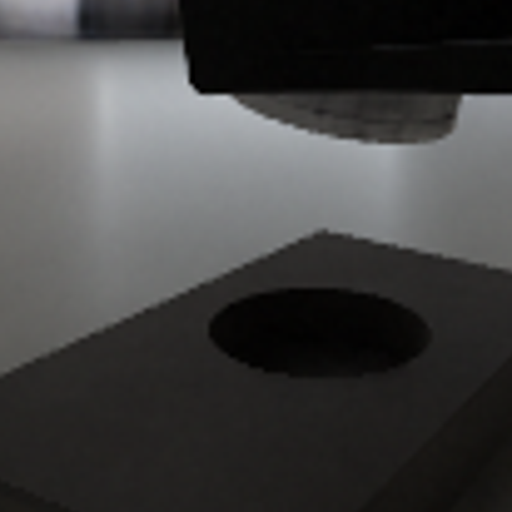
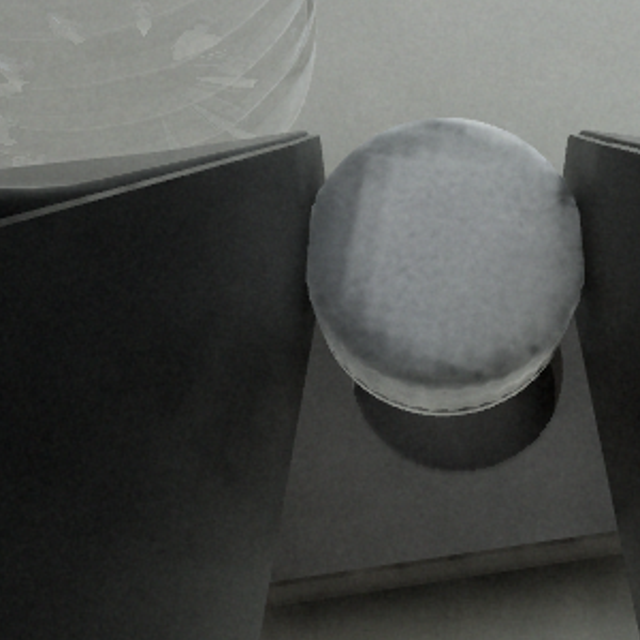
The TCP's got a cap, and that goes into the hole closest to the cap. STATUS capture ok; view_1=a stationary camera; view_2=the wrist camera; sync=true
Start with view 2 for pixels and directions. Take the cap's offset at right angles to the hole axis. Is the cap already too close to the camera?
Yes
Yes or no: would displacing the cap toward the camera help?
No
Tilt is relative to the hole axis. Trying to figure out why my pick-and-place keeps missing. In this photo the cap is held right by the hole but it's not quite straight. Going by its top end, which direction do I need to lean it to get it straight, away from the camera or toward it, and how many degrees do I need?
Away from the camera, 11°
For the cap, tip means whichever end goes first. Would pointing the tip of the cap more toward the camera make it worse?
No
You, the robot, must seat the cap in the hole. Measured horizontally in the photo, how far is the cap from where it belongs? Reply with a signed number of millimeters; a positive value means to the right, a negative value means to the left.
-2.4 mm
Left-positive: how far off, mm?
2.4 mm
